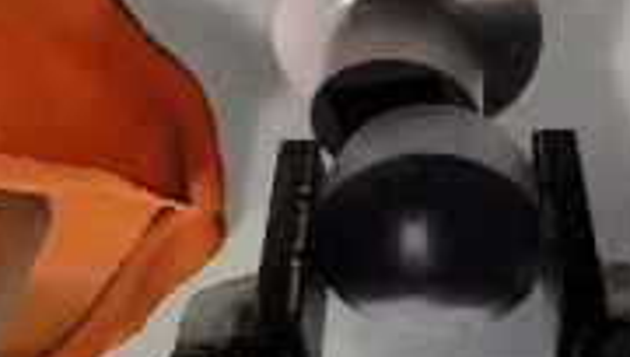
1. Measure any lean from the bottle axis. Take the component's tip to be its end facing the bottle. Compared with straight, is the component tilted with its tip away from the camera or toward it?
It's tilted with its tip away from the camera.

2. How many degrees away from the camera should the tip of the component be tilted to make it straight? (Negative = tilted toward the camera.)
-11°

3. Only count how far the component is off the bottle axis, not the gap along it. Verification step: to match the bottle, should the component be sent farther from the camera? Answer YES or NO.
NO

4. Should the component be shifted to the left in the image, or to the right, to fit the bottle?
It should be shifted to the left.

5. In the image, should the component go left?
Yes

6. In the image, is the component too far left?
No
